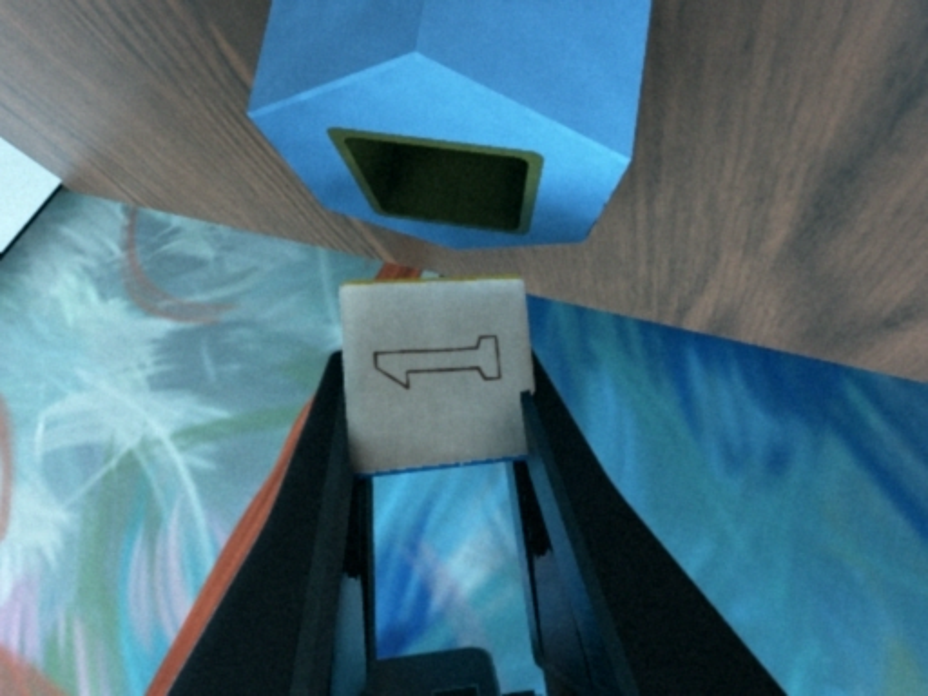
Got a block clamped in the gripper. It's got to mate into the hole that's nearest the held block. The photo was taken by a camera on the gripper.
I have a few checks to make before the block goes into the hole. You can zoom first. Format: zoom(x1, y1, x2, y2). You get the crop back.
zoom(170, 90, 670, 590)
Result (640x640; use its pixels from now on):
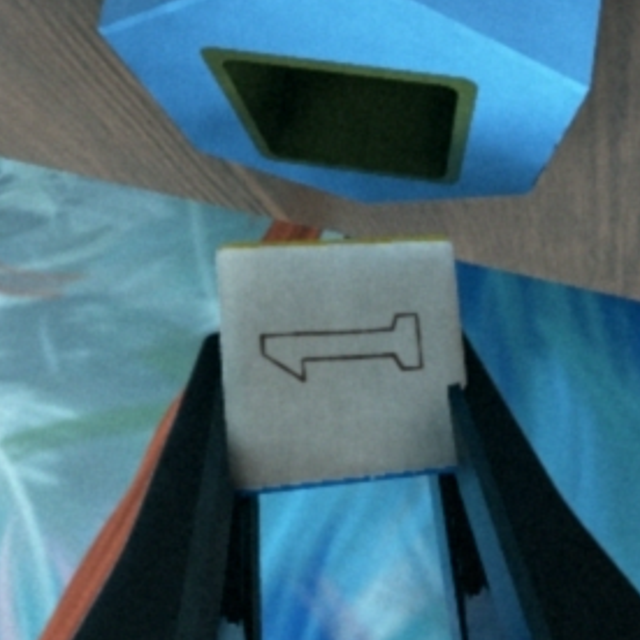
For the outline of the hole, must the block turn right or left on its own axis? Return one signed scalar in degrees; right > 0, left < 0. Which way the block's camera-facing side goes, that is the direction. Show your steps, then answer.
Across its leading end, its midline runs from (221, 267) to (424, 258)
Matched to the hole, that would run from (226, 272) to (428, 253)
So it's rolled about 14° right
So: -14
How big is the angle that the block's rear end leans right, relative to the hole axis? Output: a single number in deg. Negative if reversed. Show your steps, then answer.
Leading end at (326, 262)
30 mm back along its center line: (341, 466)
If it were straight, that would be at (291, 464)
The difference has a component of 50.2 px right
At about 6.92 px/mm, that's 50.2 / 6.92 = 7.3 mm
Its rear end leans asin(7.3 / 30) = 14° that way, so its leading end points left
So: 14
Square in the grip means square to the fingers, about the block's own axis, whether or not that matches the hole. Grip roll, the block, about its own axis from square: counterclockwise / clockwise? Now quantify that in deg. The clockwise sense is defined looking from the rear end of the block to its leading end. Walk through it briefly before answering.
Across its leading end, its midline runs from (221, 267) to (424, 258)
Square in the fingers, that would run from (222, 269) to (426, 256)
So it's rolled about 7° clockwise
So: Clockwise, 7°
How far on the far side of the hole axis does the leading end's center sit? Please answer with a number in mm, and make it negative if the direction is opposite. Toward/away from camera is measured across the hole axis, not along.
0.9
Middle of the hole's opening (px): (349, 128)
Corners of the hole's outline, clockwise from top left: (218, 57), (460, 86), (445, 179), (272, 156)
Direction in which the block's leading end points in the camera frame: [-0.08, -0.99, 0.09]
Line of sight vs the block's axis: 78°
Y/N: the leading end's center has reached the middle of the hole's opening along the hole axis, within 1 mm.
No
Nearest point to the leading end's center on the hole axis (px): (326, 261)
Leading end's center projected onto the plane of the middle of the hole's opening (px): (349, 130)
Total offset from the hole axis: 0.9 mm
